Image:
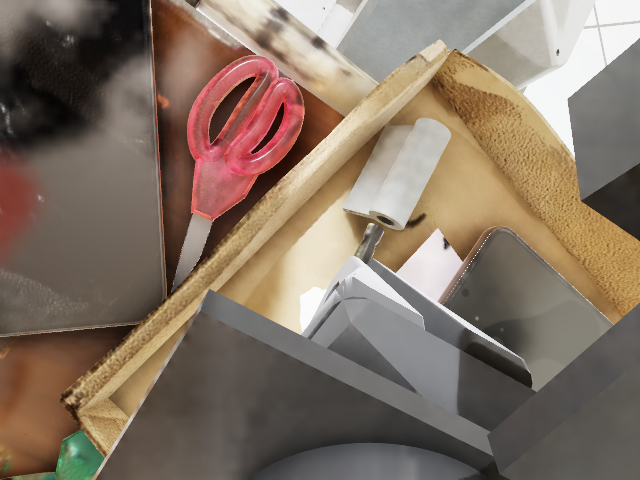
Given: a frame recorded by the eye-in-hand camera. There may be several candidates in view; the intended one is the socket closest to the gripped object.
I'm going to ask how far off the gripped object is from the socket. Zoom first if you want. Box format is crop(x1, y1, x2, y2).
crop(320, 190, 420, 290)
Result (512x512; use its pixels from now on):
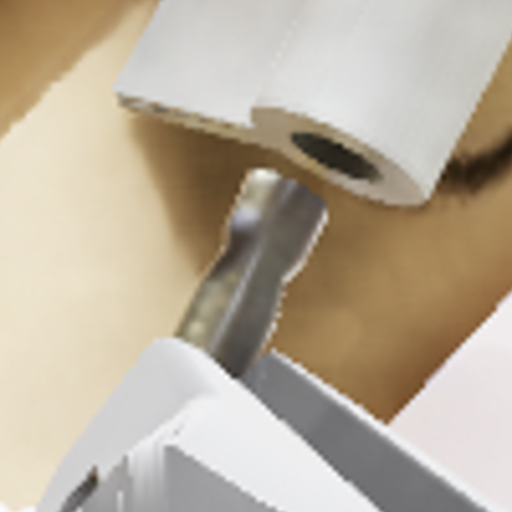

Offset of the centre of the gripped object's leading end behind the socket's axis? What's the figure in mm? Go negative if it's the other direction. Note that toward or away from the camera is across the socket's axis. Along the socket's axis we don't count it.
1.9

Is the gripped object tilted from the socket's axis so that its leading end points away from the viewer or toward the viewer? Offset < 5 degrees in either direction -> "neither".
neither
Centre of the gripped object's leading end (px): [293, 184]
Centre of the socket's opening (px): [336, 157]
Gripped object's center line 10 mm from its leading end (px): [234, 301]
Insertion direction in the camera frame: [0.47, -0.87, 0.16]
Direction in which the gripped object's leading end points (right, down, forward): [0.46, -0.87, 0.18]
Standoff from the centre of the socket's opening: 2.8 mm
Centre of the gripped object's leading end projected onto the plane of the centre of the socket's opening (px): [310, 151]
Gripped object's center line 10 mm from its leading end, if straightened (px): [232, 300]
